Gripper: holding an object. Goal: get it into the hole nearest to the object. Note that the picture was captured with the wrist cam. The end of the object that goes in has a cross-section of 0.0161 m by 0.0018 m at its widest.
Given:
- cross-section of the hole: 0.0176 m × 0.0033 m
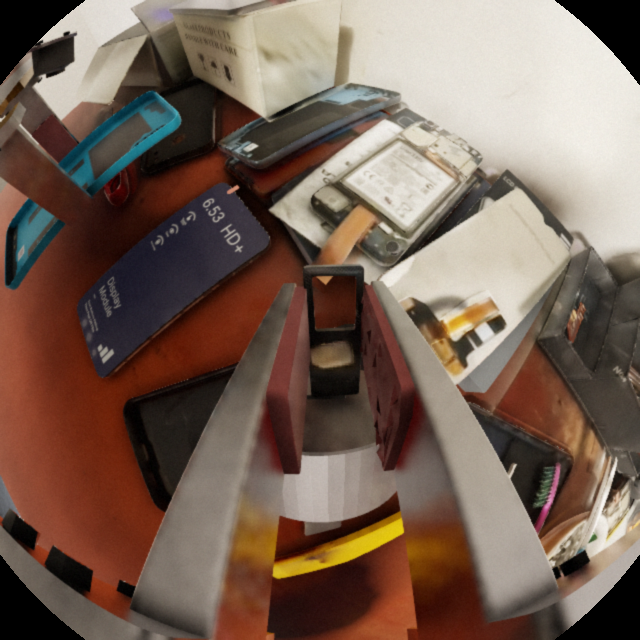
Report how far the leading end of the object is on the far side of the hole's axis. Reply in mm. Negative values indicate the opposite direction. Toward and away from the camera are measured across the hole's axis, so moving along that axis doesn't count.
-0.8

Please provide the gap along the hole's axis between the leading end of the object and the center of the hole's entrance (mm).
1.1

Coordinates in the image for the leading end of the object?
(335, 394)

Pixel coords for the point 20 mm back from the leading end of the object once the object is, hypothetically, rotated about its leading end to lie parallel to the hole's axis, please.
(334, 337)

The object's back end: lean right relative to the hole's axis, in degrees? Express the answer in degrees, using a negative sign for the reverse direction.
-1

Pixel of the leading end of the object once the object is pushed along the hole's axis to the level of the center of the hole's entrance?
(335, 397)

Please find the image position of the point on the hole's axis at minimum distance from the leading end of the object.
(319, 394)

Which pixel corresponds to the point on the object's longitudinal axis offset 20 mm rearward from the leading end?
(334, 346)

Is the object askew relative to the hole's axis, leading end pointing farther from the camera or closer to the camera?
Farther

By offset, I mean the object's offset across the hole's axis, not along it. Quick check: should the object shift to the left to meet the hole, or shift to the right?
It should shift to the left.

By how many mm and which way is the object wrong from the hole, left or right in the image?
5.2 mm right

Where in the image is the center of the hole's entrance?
(319, 397)

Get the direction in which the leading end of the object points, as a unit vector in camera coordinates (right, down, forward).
[0.05, 0.88, 0.47]

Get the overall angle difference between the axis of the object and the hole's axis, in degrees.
19
